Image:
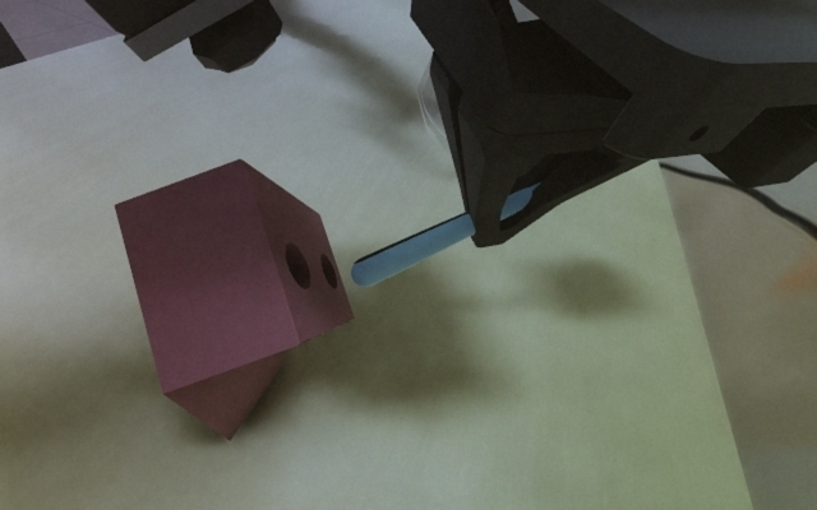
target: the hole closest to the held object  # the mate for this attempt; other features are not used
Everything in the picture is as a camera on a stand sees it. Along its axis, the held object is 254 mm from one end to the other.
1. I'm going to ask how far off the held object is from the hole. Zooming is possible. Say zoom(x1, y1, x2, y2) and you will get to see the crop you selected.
zoom(300, 180, 510, 390)
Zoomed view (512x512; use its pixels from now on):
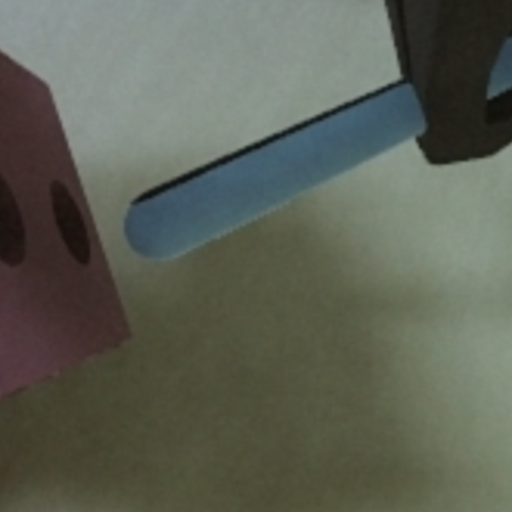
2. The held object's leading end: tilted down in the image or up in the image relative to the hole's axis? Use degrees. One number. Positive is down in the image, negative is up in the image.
+4
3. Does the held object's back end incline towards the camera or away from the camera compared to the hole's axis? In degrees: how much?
towards, 8°
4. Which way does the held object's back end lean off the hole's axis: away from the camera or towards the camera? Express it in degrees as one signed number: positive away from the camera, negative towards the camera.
-8
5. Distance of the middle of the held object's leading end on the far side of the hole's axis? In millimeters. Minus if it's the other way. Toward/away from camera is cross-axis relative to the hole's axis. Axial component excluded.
+5.1
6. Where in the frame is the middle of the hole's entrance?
(71, 222)
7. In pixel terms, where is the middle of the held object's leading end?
(129, 240)
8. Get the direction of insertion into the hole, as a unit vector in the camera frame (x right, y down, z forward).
[-0.94, 0.34, 0.01]
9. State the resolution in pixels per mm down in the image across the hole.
5.7
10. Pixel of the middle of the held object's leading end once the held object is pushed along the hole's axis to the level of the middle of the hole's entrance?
(90, 254)
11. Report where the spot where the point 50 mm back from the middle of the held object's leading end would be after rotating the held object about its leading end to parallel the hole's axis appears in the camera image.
(387, 146)
